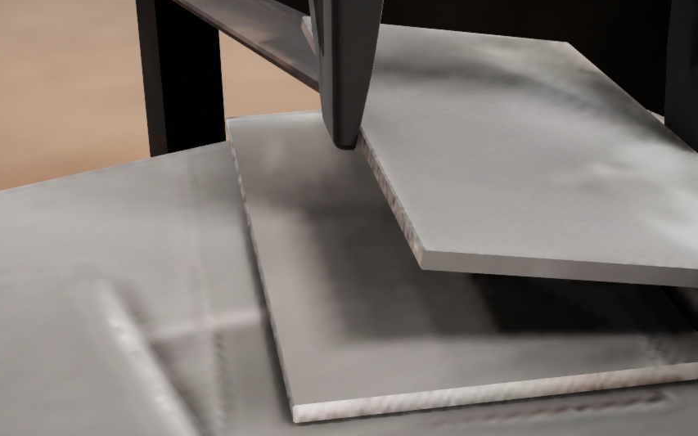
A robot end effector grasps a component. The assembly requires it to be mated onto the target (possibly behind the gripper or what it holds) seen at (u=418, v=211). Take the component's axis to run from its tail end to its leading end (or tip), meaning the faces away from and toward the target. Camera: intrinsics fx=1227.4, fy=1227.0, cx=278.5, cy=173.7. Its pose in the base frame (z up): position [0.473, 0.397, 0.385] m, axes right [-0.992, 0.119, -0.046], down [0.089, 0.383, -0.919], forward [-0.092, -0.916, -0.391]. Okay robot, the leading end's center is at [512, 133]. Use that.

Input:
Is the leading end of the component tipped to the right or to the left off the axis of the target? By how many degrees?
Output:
left, 10 degrees
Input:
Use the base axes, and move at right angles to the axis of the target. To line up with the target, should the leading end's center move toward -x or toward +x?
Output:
+x
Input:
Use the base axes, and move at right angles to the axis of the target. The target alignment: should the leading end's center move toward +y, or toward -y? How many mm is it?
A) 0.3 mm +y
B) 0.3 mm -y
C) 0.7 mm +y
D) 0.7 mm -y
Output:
C
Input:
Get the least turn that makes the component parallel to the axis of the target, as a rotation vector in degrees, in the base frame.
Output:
[0, 10, 0]
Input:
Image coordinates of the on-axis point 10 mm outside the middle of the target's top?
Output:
[418, 159]
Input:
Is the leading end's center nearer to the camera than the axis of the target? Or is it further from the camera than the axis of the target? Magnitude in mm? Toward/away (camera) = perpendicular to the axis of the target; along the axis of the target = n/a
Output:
further, 5.1 mm
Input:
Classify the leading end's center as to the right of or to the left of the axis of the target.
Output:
right
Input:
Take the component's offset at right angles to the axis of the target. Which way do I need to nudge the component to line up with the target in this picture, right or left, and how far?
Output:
Left, 16.3 mm
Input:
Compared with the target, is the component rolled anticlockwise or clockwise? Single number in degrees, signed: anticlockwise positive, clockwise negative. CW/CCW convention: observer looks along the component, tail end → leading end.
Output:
0
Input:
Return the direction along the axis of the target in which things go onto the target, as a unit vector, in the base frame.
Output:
[0.00, 0.00, -1.00]
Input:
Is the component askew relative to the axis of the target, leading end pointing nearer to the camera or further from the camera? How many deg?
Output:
nearer, 3 degrees
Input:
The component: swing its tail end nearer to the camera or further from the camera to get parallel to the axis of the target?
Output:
nearer
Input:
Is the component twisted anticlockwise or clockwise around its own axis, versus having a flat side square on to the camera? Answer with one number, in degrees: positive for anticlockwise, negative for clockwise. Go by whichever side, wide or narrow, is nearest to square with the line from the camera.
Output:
21
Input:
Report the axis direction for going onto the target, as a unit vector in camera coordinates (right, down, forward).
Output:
[0.05, 0.92, 0.39]
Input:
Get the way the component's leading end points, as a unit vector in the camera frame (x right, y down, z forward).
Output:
[-0.13, 0.92, 0.37]
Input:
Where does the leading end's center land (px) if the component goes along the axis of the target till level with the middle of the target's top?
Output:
[510, 201]
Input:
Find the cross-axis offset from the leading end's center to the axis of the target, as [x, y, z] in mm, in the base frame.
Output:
[17.1, 0.7, 0.0]
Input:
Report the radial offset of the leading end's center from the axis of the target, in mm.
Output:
17.1 mm
